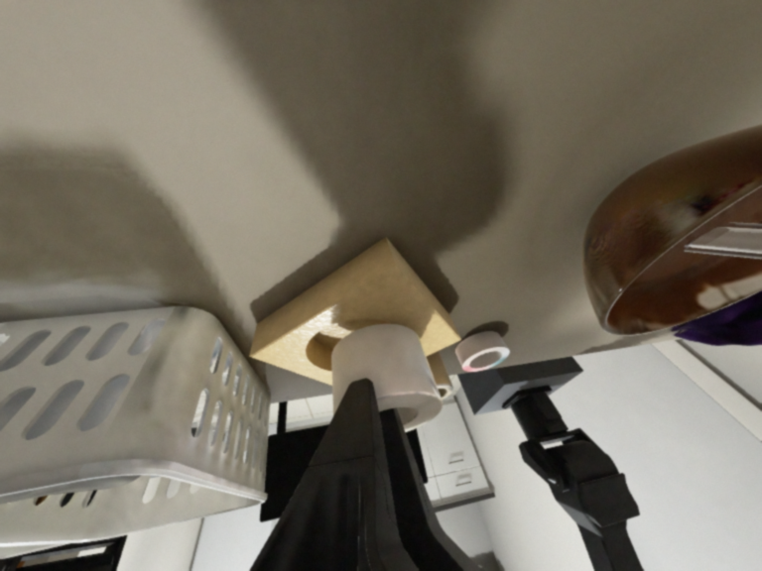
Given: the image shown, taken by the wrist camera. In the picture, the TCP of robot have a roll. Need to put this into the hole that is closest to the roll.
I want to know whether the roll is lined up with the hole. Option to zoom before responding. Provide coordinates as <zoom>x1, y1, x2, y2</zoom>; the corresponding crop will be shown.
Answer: <zoom>250, 260, 460, 470</zoom>
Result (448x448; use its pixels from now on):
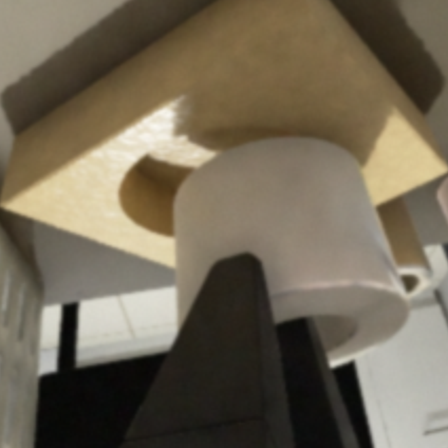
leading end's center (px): (270, 198)
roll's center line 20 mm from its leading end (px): (282, 259)
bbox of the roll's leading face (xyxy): [173, 137, 362, 247]
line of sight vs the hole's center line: 60°
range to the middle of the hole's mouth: 16.3 cm
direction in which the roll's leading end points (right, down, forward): [-0.18, -0.66, 0.73]
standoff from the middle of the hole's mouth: 3 mm
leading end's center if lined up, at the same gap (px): (227, 199)
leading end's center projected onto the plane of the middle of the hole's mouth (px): (268, 189)
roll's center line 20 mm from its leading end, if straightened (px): (282, 260)
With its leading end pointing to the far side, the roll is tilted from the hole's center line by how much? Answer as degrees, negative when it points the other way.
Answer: 3
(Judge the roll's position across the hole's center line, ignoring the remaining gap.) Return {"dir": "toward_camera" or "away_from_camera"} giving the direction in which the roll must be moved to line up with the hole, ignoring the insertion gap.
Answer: {"dir": "toward_camera"}
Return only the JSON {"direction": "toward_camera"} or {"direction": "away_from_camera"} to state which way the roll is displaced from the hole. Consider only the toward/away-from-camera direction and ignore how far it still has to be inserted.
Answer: {"direction": "away_from_camera"}
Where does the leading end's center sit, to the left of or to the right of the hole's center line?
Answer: right
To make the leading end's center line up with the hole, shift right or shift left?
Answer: left
